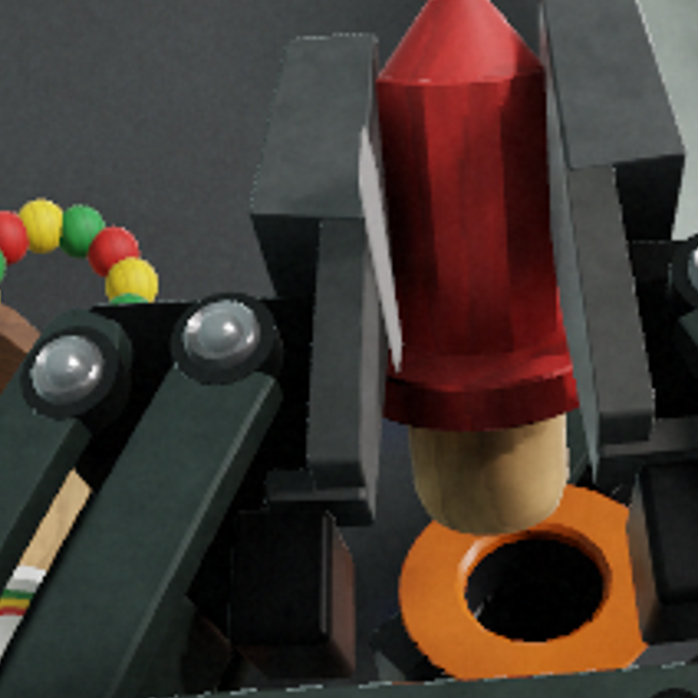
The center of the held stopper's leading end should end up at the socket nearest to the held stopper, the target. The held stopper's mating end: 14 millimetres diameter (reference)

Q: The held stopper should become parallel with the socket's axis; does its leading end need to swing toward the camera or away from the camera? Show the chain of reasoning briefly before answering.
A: If it were straight, the held stopper would be seen about 41° from end-on
It's seen about 56° from end-on
Its rear end leans 56 - 41 = 15° away from the camera, so its leading end points toward the camera
So: away
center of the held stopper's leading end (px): [492, 498]
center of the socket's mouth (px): [533, 580]
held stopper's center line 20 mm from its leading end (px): [476, 300]
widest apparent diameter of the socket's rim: 146 px
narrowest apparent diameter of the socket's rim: 114 px
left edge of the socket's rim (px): [460, 587]
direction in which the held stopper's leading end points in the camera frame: [0.04, 0.95, 0.29]
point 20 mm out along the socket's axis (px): [522, 445]
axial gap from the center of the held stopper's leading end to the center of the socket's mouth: 13.3 mm
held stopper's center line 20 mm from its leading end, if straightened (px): [473, 332]
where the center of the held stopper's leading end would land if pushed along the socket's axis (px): [503, 582]
